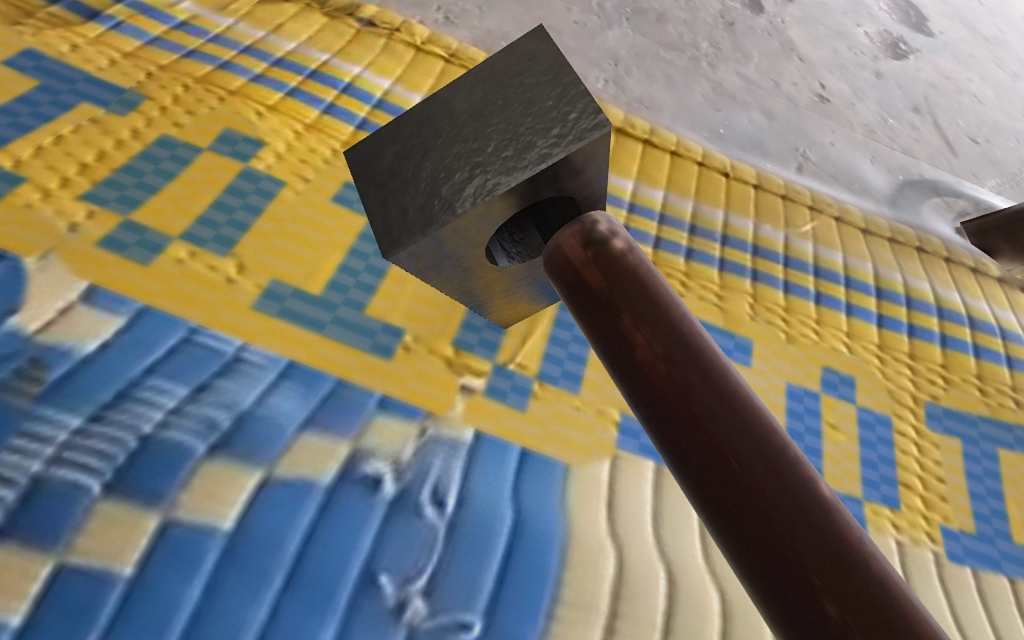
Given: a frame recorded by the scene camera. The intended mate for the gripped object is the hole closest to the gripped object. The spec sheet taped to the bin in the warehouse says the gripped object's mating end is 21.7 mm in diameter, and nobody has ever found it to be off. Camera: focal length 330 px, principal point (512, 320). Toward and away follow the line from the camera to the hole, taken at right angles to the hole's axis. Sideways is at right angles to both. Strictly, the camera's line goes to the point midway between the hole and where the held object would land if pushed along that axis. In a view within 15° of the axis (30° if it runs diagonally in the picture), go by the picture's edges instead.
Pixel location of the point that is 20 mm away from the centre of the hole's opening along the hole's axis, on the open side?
(572, 306)
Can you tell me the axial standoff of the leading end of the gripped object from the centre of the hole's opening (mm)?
3.5 mm
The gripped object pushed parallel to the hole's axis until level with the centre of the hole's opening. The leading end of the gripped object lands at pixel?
(569, 230)
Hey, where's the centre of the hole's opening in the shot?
(534, 235)
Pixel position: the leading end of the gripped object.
(575, 241)
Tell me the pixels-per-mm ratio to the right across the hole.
4.2
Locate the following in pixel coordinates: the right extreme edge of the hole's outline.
(582, 205)
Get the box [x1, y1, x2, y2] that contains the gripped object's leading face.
[539, 208, 611, 268]
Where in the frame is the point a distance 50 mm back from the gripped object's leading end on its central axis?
(704, 423)
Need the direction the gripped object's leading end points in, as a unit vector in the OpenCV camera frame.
[-0.45, -0.82, 0.35]
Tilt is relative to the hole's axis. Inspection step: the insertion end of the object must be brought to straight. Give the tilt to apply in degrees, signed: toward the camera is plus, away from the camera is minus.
4.3°
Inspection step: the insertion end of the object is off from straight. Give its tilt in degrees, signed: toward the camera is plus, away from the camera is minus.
-4.3°
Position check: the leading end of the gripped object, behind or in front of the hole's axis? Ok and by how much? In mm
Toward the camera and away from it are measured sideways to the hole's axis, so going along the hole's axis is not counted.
behind, 8.0 mm
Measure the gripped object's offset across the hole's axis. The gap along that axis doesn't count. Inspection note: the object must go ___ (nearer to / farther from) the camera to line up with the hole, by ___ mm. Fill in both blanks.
Nearer to, 8.0 mm
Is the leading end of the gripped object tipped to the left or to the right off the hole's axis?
left
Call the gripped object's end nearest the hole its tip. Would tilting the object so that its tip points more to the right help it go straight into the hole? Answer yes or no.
yes
